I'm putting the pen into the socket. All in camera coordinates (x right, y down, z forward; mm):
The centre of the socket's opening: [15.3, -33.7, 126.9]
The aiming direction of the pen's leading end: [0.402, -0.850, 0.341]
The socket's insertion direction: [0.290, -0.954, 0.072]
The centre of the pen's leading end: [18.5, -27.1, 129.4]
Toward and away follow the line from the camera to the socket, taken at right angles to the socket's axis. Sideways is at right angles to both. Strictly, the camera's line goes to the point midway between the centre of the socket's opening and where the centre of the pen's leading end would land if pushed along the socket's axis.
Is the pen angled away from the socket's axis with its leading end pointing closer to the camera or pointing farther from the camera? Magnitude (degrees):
16° farther
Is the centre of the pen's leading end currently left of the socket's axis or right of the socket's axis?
Right
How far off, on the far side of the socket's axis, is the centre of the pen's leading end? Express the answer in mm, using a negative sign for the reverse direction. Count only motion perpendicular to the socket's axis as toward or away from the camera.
3.2
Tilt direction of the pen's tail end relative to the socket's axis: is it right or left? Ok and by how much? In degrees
7° left
